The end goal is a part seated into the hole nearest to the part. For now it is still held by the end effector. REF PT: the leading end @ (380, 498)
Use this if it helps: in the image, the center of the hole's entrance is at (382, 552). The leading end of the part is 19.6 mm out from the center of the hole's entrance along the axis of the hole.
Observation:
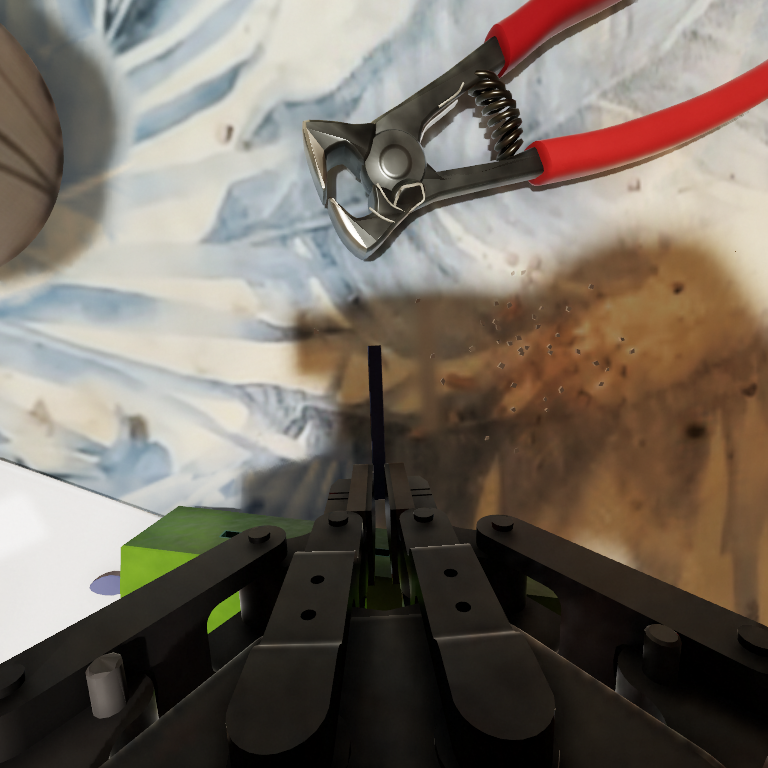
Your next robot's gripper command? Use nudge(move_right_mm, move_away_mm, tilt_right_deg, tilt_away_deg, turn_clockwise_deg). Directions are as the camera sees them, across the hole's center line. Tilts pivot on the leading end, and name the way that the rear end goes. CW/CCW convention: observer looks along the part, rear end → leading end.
nudge(2.1, 0.4, 6, -3, 10)

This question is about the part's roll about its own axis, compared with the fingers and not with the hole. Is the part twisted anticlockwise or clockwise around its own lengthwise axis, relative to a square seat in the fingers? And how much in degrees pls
Can't tell exactly from this view: somewhere between 17 degrees clockwise and 20 degrees anticlockwise. A closer look or another angle would help.

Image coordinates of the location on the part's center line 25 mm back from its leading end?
(377, 425)

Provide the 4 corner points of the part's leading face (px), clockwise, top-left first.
(373, 496), (386, 496), (387, 499), (374, 500)

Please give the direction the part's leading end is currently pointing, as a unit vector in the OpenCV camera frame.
[0.04, 1.00, 0.07]

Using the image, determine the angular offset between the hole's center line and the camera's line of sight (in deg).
62 degrees

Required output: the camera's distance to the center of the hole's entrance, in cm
16.7 cm

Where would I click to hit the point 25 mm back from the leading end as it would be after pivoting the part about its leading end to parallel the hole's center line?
(385, 426)

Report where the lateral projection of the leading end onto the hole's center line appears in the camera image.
(386, 498)
